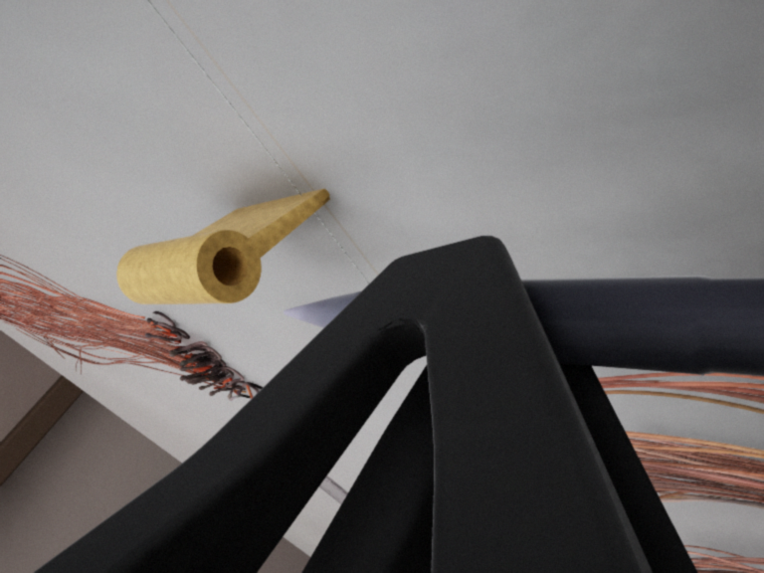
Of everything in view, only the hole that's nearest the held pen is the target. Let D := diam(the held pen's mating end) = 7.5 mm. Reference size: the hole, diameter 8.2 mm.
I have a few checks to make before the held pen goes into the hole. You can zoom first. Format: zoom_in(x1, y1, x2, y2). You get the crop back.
zoom_in(100, 160, 400, 460)
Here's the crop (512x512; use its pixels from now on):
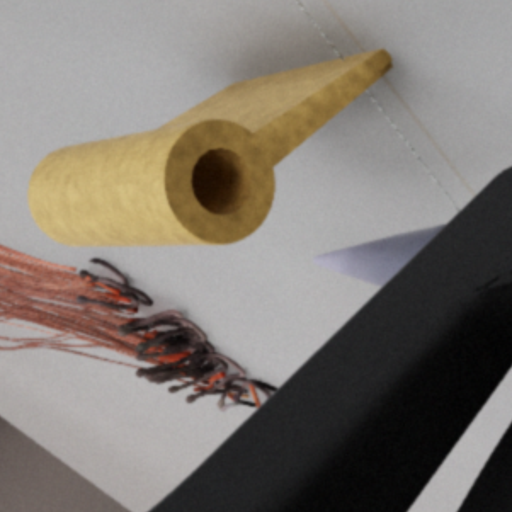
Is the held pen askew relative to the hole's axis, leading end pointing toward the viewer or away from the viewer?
Toward
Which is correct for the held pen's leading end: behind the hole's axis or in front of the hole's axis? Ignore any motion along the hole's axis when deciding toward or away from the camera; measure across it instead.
In front
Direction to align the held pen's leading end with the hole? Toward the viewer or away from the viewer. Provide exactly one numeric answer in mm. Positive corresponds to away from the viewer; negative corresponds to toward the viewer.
9.0
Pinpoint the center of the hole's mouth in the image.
(222, 181)
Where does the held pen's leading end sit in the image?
(316, 260)
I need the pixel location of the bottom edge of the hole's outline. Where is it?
(224, 215)
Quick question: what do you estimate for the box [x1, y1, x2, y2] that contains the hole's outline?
[191, 147, 251, 215]
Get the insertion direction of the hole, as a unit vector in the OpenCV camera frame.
[-0.71, 0.03, 0.70]
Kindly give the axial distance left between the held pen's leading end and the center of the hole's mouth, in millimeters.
31.1 mm
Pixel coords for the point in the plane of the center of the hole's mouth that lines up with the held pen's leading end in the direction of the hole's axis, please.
(157, 259)
